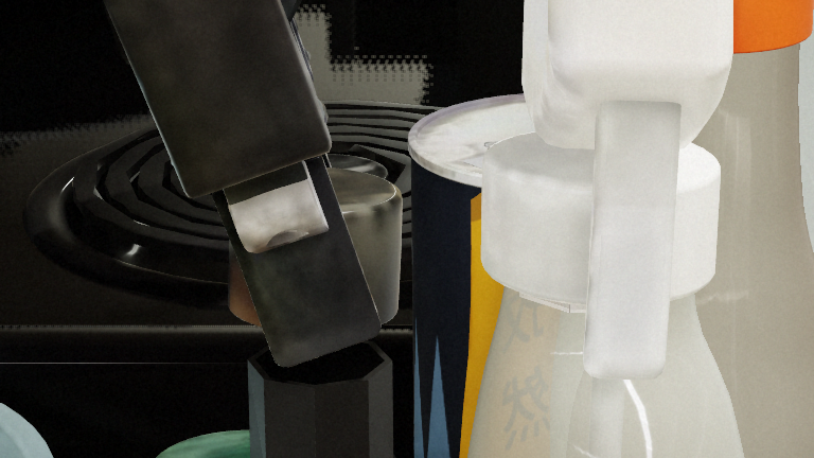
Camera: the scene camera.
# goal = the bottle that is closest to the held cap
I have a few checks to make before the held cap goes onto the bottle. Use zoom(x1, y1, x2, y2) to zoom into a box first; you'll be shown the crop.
zoom(180, 178, 460, 458)
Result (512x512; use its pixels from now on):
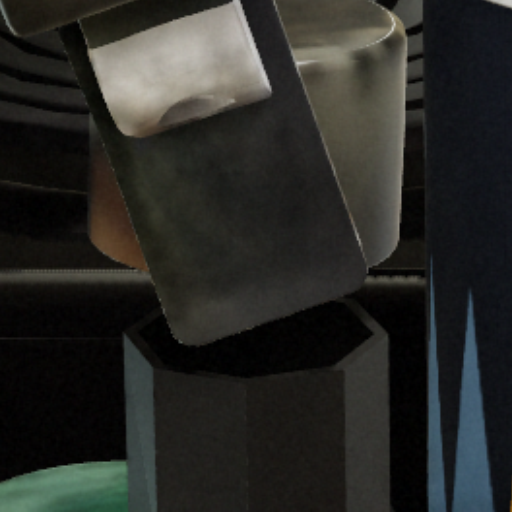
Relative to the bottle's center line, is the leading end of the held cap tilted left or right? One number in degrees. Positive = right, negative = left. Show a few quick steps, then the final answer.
Leading end at x=242, y=237
10 mm back along its center line: x=247, y=150
If it were straight, that would be at x=240, y=150
The difference has a component of 6.3 px right
At about 9.29 px/mm, that's 6.3 / 9.29 = 0.7 mm
Its back end leans asin(0.7 / 10) = 4° that way, so its leading end points left
=> -4
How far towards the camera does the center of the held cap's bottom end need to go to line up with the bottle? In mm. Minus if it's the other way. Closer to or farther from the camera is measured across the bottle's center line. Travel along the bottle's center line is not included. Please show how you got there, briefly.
Leading end at x=242, y=237, bottle at x=253, y=333
Gap along the axis ≈ 7.9 mm
Pushed straight on, it lands at x=244, y=306
Its miss has a component of 27.2 px farther from the camera
Scale that way ≈ 3.42 px/mm
Offset = 27.2 / 3.42 = 8.0 mm
=> +8.0
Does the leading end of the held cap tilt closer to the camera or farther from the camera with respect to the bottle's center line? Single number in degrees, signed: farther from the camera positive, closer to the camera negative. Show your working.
If it were straight, the held cap would be seen about 69° from end-on
It's seen about 71° from end-on
Its back end leans 71 - 69 = 2° farther from the camera, so its leading end points closer to the camera
=> -2
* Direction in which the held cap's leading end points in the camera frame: [-0.06, 0.95, 0.30]
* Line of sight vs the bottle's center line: 68 degrees
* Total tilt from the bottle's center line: 4 degrees
